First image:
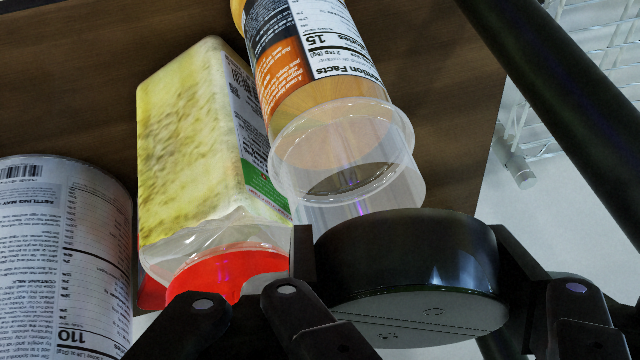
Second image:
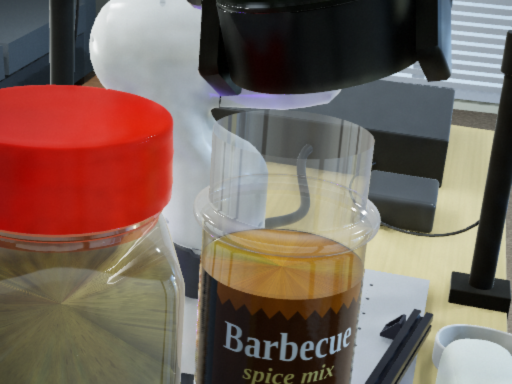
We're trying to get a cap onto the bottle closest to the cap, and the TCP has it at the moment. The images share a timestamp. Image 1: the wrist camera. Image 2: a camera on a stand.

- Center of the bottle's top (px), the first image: (344, 163)
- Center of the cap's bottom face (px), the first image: (402, 250)
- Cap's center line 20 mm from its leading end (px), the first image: (408, 315)
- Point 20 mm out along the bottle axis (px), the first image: (360, 206)
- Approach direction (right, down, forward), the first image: [-0.23, -0.75, 0.62]
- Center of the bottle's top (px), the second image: (288, 201)
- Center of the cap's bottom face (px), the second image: (327, 59)
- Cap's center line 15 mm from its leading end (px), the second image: (319, 6)
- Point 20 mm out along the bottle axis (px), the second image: (294, 135)
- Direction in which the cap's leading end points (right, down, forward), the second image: [0.18, 0.89, 0.41]
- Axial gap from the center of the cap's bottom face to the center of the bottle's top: 42 mm
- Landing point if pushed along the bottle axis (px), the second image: (313, 200)
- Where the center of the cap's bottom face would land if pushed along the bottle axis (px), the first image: (363, 152)
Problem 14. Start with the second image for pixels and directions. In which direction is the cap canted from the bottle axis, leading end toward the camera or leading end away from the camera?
Away
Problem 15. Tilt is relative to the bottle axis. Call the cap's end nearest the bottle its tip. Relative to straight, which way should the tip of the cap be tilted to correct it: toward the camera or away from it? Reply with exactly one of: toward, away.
toward
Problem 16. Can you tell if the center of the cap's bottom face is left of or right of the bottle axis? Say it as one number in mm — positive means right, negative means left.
7
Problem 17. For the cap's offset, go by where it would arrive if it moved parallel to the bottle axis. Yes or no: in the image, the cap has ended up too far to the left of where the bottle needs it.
No
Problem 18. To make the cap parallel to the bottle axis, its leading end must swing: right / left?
Left
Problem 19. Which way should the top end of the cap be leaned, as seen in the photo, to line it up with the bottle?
Right
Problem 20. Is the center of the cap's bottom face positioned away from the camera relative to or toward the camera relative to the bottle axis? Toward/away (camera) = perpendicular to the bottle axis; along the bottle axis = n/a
Away
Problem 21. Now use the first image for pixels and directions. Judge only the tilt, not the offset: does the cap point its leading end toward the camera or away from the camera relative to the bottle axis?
Toward
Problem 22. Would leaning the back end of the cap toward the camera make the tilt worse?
No
